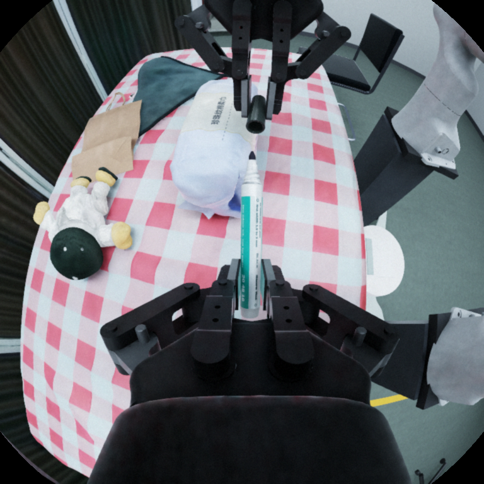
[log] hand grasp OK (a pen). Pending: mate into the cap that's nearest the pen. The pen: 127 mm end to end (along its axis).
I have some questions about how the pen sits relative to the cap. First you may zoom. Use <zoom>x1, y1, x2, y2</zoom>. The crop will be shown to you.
<zoom>190, 100, 290, 200</zoom>
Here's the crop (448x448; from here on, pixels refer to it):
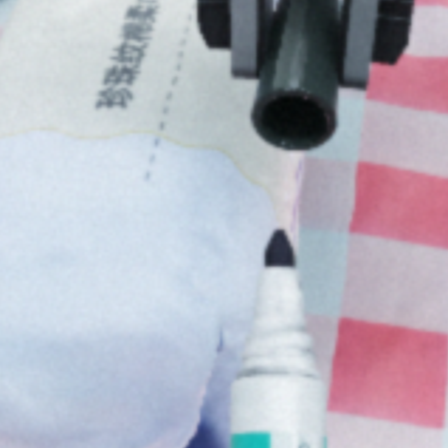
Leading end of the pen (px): (279, 230)
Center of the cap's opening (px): (293, 121)
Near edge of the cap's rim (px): (297, 96)
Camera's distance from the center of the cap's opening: 18.7 cm
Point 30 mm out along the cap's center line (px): (280, 234)
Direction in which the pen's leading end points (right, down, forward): [0.01, -0.99, -0.10]
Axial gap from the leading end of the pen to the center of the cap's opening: 30.7 mm
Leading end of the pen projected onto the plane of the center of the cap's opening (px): (293, 114)

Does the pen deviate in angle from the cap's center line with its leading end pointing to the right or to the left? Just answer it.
Left

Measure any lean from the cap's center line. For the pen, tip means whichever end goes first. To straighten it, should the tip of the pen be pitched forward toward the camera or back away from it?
The tip should be pitched back away from the camera.

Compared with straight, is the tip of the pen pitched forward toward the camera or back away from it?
The tip is pitched forward toward the camera.
